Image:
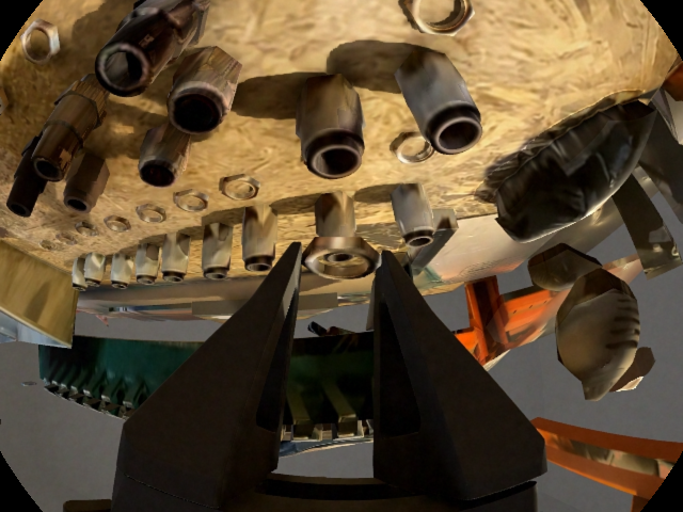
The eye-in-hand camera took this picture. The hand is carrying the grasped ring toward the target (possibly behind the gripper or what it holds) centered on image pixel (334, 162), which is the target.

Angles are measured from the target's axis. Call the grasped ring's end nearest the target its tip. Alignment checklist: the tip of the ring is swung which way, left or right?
right
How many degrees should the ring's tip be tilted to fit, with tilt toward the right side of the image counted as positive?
-8°
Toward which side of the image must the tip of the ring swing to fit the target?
Left
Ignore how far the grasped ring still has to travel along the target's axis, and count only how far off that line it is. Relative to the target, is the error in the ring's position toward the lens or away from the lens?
Away from the lens
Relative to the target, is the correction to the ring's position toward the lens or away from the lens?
Toward the lens
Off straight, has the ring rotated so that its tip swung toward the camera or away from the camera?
Away from the camera
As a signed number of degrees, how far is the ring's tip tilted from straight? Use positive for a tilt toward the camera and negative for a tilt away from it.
-8°
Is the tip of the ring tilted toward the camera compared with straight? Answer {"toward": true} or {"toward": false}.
{"toward": false}
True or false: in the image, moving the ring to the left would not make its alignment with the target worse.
False
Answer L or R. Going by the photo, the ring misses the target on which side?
L
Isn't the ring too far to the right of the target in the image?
No
